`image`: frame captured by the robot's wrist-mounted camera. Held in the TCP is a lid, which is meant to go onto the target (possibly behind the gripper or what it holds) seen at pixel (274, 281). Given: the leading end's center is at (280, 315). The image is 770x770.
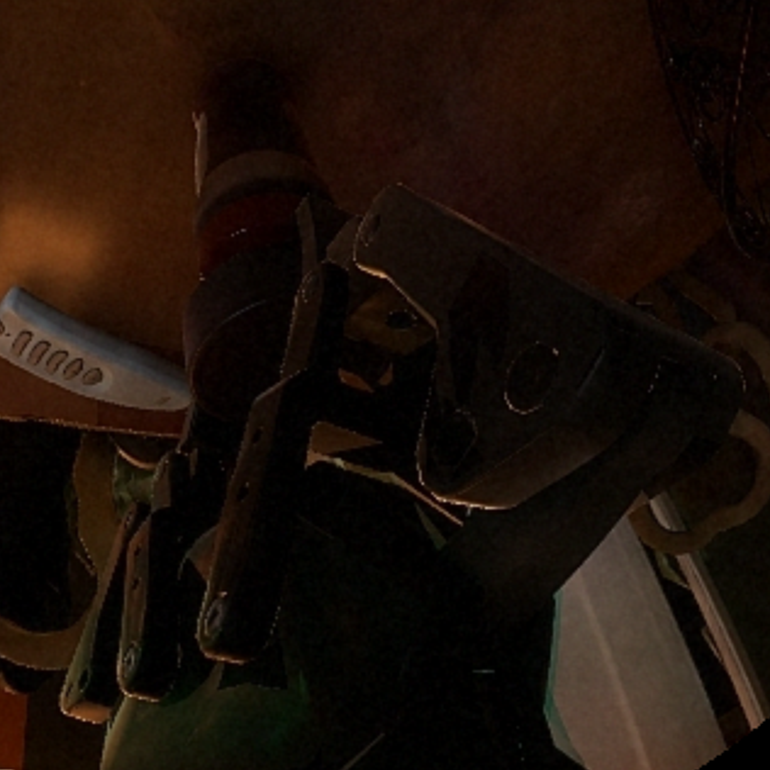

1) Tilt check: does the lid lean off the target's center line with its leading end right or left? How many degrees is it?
5° left
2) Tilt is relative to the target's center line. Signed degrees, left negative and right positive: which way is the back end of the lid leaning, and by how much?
+5°
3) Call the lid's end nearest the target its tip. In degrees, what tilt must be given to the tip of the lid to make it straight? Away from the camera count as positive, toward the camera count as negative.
-4°
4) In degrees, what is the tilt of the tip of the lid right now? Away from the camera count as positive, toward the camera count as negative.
+4°
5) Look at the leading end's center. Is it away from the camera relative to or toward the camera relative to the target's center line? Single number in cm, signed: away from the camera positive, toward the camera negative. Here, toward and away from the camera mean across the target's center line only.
0.0
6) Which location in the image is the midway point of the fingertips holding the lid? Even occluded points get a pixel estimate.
(280, 292)
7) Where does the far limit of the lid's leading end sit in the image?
(291, 375)
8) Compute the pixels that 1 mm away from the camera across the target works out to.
2.5
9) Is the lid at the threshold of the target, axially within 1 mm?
no
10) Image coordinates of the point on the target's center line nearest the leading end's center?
(280, 316)
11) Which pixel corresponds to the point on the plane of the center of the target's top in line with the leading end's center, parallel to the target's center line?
(274, 280)
